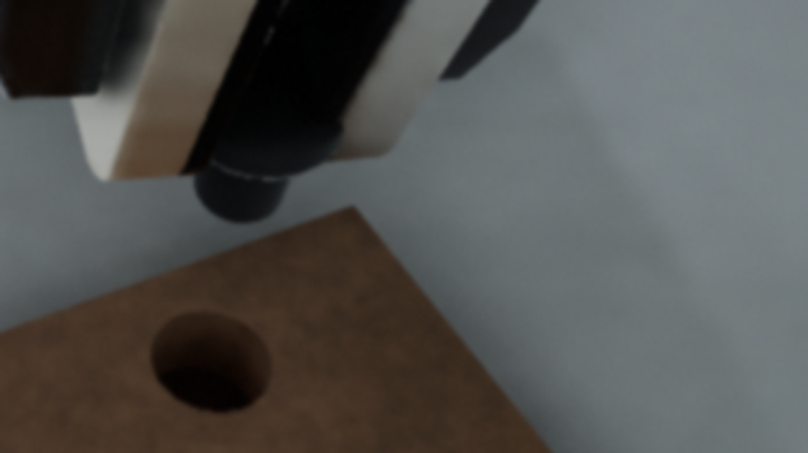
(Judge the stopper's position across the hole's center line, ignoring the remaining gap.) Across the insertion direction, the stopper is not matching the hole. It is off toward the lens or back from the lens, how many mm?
Back from the lens, 5 mm.
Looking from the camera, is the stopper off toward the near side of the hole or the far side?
Far side
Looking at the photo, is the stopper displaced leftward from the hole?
Yes
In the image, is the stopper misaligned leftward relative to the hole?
Yes
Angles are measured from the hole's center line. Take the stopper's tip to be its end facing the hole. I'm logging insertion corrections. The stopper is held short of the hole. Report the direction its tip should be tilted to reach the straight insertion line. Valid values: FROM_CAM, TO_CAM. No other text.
TO_CAM
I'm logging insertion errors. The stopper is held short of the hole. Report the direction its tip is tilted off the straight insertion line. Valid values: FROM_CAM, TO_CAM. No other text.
FROM_CAM
